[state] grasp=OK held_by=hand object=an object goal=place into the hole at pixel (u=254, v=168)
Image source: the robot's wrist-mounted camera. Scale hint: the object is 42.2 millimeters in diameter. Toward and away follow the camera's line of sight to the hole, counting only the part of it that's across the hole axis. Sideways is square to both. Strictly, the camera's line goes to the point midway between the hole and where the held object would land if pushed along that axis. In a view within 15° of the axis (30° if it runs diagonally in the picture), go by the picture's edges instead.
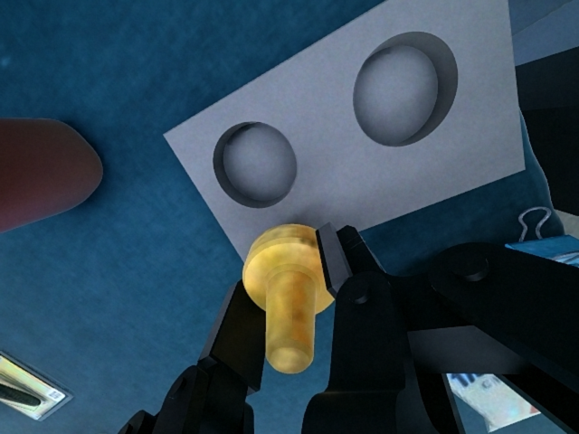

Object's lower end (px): (292, 263)
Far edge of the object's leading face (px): (276, 295)
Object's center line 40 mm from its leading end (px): (287, 340)
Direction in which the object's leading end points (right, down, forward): [0.05, -0.37, 0.93]
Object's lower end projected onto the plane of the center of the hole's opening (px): (294, 240)
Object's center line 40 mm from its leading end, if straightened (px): (284, 339)

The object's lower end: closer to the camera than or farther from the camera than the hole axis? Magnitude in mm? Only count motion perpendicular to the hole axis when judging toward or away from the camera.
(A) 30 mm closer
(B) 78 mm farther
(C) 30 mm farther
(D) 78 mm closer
C

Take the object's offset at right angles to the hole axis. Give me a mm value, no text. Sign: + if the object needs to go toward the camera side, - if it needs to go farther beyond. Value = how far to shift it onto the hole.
30
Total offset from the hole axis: 46 mm
